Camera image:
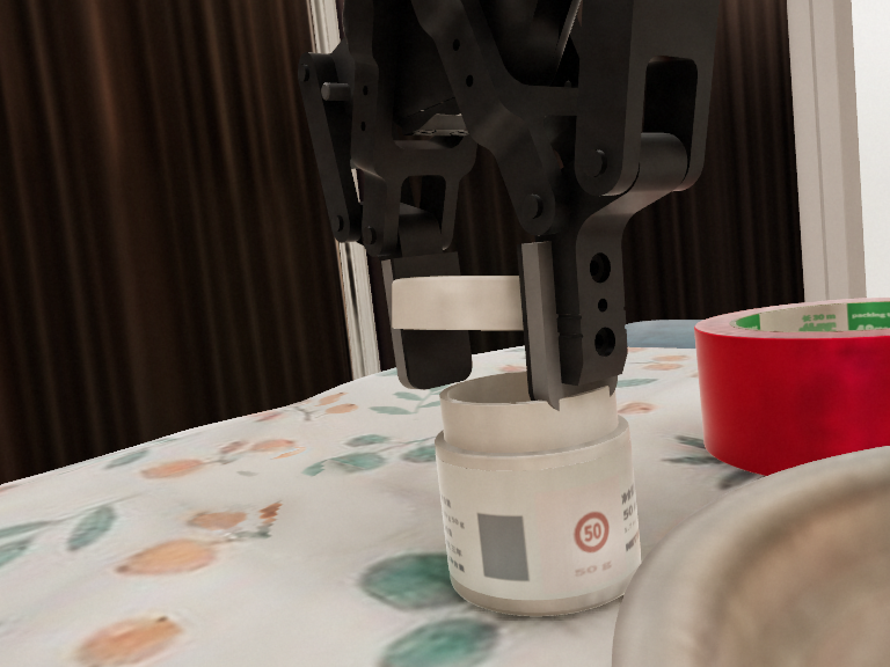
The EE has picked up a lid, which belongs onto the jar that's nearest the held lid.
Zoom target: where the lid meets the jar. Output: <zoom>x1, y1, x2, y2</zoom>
<zoom>330, 170, 690, 530</zoom>
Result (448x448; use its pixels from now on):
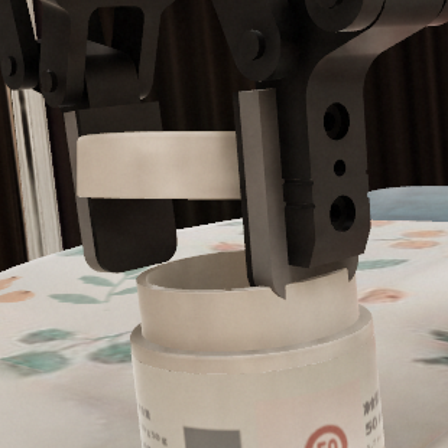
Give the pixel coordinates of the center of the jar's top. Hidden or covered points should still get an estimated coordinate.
[243, 267]
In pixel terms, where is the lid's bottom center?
[201, 196]
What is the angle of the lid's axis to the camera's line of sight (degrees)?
89
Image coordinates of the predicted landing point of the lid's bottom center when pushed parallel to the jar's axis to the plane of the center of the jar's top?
[208, 262]
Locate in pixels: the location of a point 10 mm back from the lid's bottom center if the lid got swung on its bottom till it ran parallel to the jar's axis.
[195, 148]
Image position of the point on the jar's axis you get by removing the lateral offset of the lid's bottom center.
[236, 197]
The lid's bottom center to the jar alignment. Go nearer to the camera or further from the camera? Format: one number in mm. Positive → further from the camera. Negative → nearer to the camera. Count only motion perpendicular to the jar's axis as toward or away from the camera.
-8.9
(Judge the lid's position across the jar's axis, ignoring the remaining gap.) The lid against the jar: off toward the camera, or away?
away
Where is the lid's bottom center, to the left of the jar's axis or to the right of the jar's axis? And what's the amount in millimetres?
7.0 mm left
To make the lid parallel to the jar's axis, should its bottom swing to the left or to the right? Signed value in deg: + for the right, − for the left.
6
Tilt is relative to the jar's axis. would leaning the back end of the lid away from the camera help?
no
